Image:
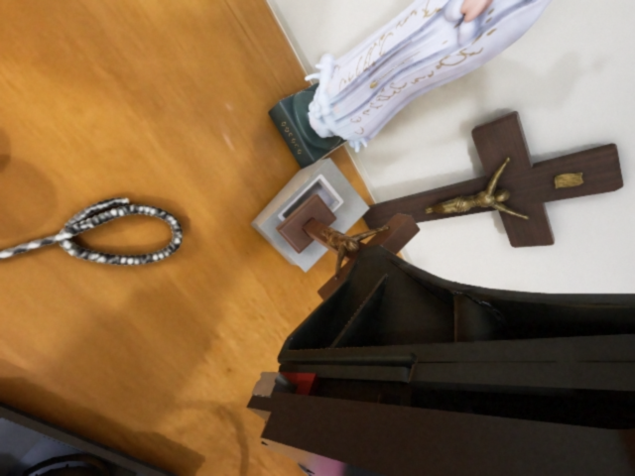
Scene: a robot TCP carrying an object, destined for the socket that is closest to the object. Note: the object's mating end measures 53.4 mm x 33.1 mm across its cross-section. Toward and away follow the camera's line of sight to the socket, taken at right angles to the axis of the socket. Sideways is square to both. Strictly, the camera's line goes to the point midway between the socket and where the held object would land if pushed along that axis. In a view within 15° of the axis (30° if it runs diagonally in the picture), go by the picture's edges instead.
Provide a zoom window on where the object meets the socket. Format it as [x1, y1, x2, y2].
[190, 160, 340, 310]
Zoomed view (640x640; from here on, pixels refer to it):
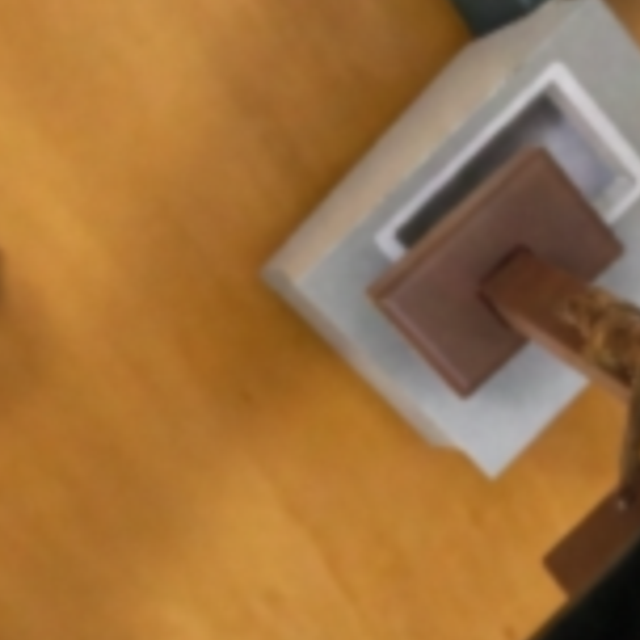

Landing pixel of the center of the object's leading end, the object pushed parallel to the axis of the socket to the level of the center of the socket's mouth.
x=479, y=262

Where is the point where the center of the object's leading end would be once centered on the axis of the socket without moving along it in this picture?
x=529, y=211

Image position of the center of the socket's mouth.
x=519, y=207

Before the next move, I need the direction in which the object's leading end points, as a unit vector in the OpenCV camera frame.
[-0.31, -0.18, 0.93]

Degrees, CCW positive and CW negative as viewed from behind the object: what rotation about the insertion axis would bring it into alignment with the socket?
2°

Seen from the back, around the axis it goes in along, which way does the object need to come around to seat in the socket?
Counterclockwise

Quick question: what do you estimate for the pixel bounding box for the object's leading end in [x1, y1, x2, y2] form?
[360, 142, 609, 390]

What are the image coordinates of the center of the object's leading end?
x=489, y=267

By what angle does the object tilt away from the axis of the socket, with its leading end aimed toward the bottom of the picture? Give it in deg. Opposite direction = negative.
1

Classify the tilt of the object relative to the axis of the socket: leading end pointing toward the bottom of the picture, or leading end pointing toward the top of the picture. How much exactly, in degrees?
Down, 1°

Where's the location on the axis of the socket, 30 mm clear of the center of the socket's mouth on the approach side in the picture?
x=557, y=220

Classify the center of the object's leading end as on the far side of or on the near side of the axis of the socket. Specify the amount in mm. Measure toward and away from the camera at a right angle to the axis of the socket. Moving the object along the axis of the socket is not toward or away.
Near side, 4.0 mm

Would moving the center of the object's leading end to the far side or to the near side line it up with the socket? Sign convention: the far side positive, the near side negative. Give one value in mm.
4.0

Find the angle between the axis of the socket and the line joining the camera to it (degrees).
17°
